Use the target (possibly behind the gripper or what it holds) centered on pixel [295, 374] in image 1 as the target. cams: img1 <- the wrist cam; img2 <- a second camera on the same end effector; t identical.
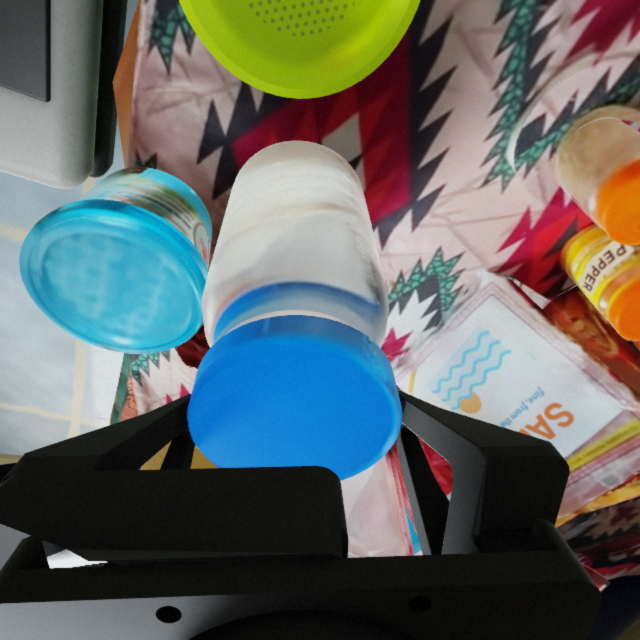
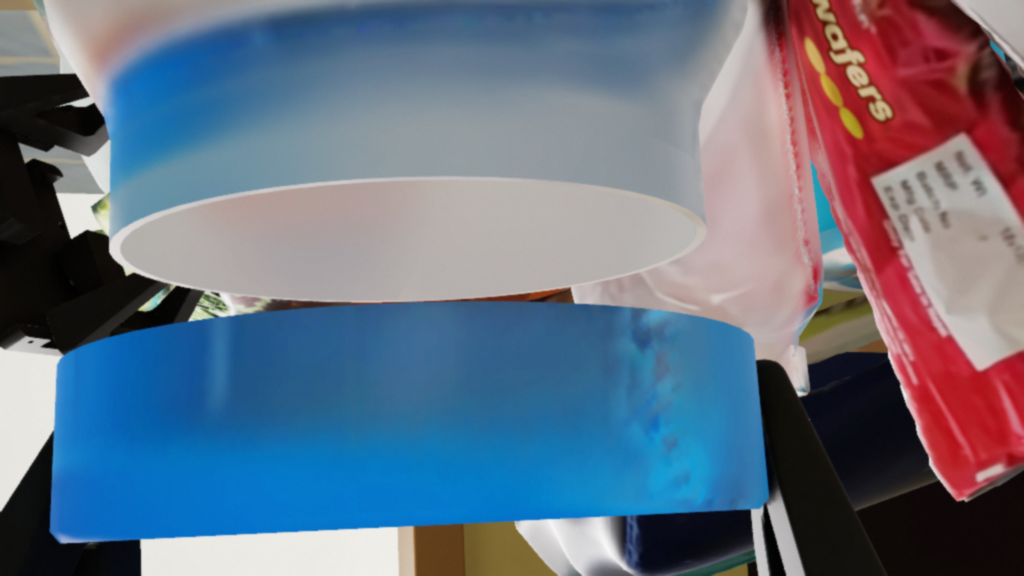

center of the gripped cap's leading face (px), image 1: x=296, y=393
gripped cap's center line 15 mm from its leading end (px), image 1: x=295, y=423
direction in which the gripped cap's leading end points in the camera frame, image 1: [-0.03, -0.62, 0.79]
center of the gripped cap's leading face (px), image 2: x=416, y=369
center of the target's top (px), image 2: x=415, y=255
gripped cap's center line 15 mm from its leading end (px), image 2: x=420, y=498
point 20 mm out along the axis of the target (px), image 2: x=421, y=415
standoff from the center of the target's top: 14.8 mm
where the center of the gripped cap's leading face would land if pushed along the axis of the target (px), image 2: x=412, y=246
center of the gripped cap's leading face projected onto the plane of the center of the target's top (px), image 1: x=296, y=365

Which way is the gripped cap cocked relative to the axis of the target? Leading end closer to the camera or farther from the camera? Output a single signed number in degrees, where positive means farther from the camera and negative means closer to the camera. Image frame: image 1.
+2

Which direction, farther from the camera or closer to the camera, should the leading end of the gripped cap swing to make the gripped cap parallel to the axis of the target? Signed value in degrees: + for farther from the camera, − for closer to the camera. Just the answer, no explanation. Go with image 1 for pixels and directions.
-2

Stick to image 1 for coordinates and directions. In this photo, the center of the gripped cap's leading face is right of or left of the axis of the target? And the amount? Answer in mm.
right, 0.5 mm

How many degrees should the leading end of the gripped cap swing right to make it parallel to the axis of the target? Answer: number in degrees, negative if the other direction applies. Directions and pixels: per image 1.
0

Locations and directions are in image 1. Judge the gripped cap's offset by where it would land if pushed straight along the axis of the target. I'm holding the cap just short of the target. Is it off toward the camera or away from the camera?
It's off toward the camera.

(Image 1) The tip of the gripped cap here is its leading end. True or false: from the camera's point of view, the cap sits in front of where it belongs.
True

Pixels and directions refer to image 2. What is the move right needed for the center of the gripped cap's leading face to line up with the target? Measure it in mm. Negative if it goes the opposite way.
+0.4
